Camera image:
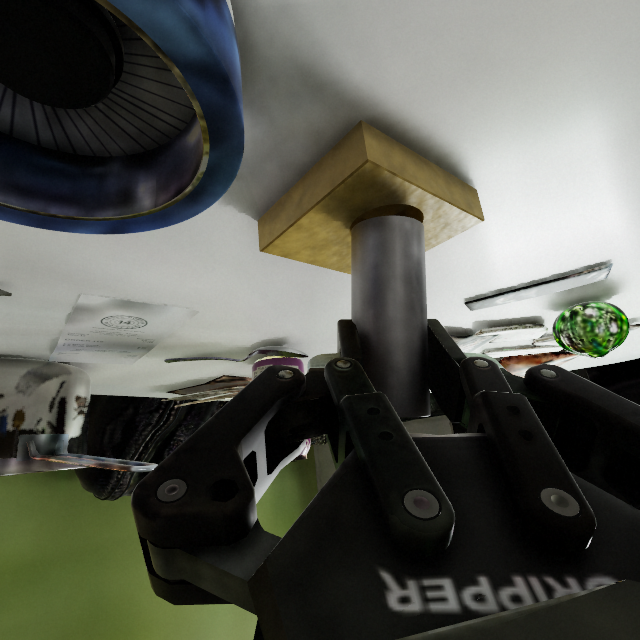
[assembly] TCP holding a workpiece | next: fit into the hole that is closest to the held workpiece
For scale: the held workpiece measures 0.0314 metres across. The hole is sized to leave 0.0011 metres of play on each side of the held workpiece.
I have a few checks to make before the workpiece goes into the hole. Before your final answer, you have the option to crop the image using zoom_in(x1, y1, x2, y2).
zoom_in(230, 130, 570, 470)
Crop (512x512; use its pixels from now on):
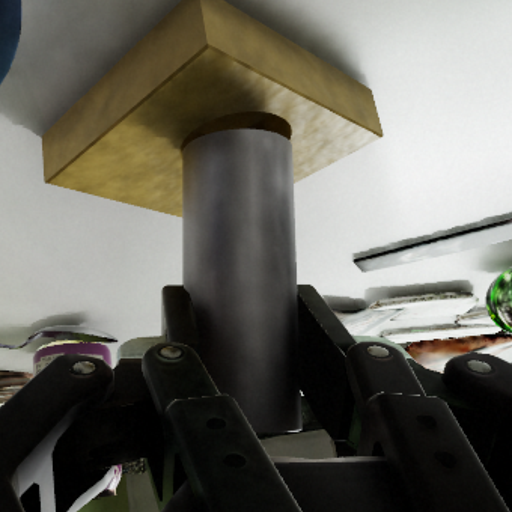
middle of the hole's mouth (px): [235, 144]
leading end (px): [236, 152]
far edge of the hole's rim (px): [239, 170]
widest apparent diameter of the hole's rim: 114 px
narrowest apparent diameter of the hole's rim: 56 px
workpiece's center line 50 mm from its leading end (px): [239, 323]
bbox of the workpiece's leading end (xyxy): [182, 128, 292, 172]
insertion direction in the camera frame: [-0.10, -0.95, 0.30]
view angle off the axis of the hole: 60°
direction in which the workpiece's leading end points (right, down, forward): [0.01, -0.98, 0.18]
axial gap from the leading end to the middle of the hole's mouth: 6 mm
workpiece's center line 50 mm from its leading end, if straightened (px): [265, 318]
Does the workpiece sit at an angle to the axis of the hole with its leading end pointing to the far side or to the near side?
near side
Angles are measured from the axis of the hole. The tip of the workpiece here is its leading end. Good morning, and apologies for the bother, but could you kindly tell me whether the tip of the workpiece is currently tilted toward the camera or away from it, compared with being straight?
Toward
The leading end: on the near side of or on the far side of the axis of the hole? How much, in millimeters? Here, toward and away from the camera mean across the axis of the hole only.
near side, 5 mm
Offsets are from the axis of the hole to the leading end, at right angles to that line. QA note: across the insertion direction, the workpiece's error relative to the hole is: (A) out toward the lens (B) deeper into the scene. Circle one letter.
A
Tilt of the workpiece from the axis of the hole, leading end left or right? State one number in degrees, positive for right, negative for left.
8
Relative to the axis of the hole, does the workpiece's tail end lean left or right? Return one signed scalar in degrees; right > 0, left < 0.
-8
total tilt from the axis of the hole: 10°
